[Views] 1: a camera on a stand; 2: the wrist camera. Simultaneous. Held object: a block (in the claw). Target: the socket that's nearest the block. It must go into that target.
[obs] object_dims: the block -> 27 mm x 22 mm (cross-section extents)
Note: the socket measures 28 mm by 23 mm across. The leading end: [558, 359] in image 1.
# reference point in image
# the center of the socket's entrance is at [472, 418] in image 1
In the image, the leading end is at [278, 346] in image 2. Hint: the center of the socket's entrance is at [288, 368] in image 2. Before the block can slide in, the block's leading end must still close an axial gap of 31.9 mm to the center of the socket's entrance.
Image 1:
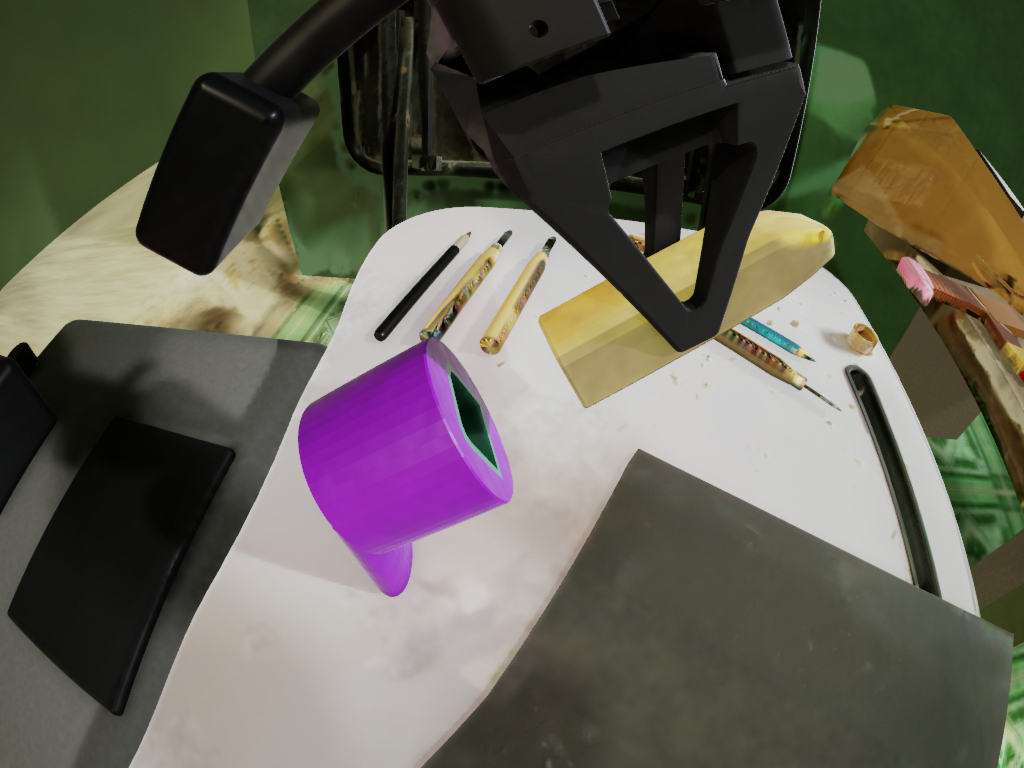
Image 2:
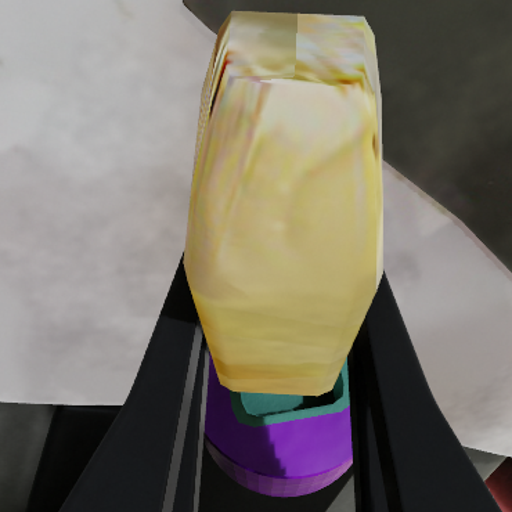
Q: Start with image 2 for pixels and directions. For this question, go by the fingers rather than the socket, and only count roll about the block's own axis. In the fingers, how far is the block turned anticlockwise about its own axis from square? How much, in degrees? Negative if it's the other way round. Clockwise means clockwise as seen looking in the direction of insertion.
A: -2
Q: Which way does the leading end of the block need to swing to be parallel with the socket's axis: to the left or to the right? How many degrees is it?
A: 0°
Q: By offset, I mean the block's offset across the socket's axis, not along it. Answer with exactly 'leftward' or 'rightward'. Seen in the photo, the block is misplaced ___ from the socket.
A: leftward
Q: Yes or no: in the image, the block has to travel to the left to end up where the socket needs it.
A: No
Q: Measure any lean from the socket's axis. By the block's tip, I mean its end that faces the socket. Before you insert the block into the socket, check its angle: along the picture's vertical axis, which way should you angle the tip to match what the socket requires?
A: Down
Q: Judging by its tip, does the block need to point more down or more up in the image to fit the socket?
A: down
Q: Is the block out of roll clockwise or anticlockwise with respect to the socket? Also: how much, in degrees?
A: 13° clockwise
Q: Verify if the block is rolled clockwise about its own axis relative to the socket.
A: Yes
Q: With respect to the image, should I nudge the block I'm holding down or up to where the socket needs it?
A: up
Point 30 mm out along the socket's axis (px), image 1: [559, 376]
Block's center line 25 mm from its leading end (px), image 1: [629, 320]
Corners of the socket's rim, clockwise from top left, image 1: [448, 366], [479, 404], [498, 469], [464, 435]
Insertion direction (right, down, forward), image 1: [-0.89, 0.44, 0.12]
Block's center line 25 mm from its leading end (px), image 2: [279, 316]
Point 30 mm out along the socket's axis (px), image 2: [292, 335]
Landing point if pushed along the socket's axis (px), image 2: [275, 380]
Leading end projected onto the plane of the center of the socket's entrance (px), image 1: [466, 404]
